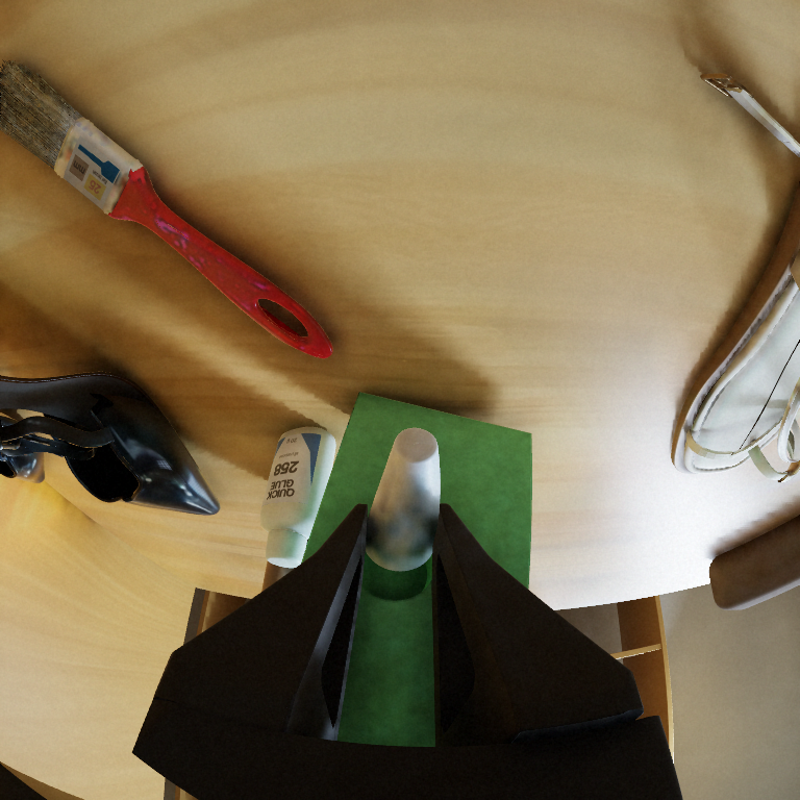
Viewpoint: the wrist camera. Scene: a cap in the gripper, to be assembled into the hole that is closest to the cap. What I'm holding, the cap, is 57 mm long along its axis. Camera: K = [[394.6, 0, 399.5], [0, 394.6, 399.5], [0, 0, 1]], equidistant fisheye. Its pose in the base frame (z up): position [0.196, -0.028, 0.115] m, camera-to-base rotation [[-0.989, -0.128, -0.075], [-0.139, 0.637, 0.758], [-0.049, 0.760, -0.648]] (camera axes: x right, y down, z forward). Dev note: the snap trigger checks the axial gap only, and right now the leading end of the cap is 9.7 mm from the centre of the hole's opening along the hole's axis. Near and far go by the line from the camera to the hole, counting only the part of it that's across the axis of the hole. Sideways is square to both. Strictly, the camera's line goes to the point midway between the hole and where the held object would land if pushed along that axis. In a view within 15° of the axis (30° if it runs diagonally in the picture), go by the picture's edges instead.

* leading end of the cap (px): (398, 540)
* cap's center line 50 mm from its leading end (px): (413, 460)
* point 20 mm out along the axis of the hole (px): (401, 543)
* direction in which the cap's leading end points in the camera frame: [-0.07, 0.65, 0.76]
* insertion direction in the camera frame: [-0.14, 0.64, 0.76]
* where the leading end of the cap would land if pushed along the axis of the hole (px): (394, 549)
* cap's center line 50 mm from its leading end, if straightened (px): (430, 462)
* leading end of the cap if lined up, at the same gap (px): (397, 553)
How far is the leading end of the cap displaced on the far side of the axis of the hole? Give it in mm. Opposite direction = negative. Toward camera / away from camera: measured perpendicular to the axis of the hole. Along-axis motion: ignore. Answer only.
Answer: 5
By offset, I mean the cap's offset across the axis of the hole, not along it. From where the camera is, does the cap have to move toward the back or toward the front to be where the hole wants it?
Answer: front
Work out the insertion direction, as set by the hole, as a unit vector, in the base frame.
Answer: [0.00, 1.00, 0.00]
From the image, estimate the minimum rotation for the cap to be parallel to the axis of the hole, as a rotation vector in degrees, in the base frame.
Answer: [0, 0, -4]
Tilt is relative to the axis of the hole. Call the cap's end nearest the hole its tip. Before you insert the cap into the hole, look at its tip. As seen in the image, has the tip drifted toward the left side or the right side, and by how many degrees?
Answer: The right side, 4 degrees
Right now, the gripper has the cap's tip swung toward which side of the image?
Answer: Right
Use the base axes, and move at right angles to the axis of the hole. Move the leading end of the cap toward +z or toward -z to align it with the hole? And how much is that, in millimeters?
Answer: +z, 5 mm
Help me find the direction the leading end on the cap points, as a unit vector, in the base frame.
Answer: [-0.07, 1.00, 0.00]
